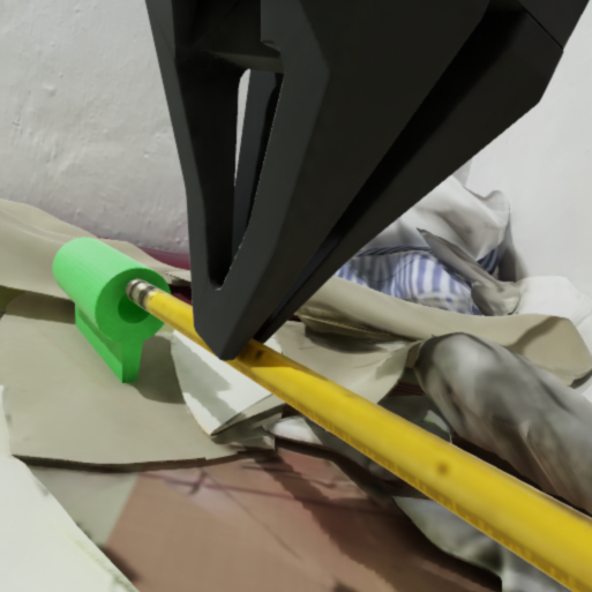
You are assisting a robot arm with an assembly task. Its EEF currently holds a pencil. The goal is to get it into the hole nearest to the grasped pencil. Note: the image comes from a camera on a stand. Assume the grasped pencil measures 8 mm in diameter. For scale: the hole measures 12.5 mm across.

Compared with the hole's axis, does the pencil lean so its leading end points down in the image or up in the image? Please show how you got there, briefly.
Leading end at (136,289)
50 mm back along its center line: (214,335)
If it were straight, that would be at (211,341)
The difference has a component of 5.3 px up in the image
At about 3.72 px/mm, that's 5.3 / 3.72 = 1.4 mm
Its back end leans asin(1.4 / 50) = 2° that way, so its leading end points down in the image
Answer: Down
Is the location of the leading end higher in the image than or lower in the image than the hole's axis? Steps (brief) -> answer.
Leading end at (136,289), hole at (135,306)
Gap along the axis ≈ 2.7 mm
Pushed straight in, it lands at (133,287)
Its miss has a component of 19.1 px up in the image
Scale that way ≈ 2.74 px/mm
Offset = 19.1 / 2.74 = 7.0 mm
Answer: Higher
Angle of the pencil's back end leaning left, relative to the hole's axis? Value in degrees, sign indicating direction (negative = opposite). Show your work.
Leading end at (136,289)
50 mm back along its center line: (214,335)
If it were straight, that would be at (211,341)
The difference has a component of 2.8 px right
At about 3.61 px/mm, that's 2.8 / 3.61 = 0.8 mm
Its back end leans asin(0.8 / 50) = 1° that way, so its leading end points left
Answer: -1
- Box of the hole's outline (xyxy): [117, 289, 152, 323]
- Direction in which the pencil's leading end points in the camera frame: [-0.59, -0.18, 0.79]
